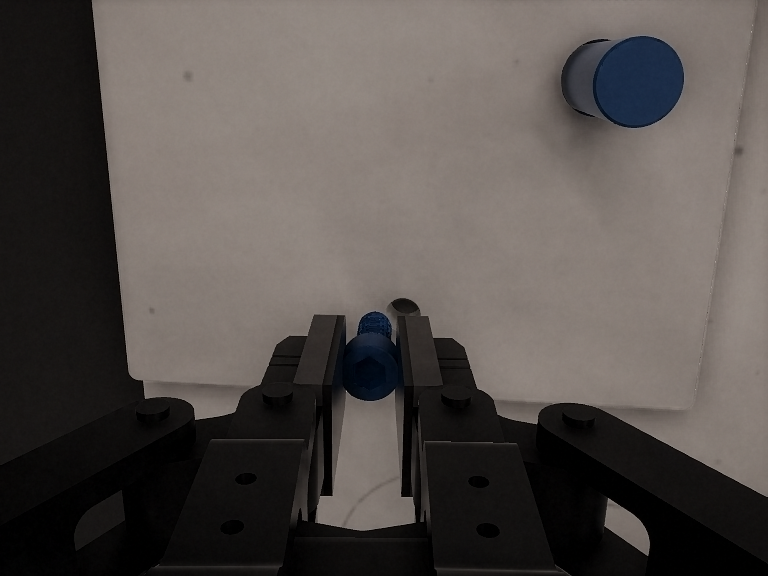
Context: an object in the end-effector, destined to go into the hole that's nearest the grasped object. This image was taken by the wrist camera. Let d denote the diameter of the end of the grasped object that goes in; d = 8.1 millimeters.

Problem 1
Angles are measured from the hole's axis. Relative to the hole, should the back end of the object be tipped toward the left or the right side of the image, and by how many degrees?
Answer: Toward the left side, 3.6 degrees

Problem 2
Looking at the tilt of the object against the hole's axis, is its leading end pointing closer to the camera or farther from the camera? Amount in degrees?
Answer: farther, 1.0°

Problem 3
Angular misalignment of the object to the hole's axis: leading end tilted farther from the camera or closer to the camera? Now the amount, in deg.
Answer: farther, 1.0°

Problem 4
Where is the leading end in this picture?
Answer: (375, 327)

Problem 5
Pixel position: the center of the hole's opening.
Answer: (402, 315)

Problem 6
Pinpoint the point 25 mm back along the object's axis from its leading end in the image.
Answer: (370, 368)

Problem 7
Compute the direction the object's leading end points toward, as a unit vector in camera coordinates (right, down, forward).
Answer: [0.03, -0.29, 0.96]

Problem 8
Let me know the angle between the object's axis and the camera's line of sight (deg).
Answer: 20.3°

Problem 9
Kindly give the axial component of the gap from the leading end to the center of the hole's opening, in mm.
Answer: 9.8 mm

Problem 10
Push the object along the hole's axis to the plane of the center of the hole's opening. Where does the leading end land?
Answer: (379, 314)
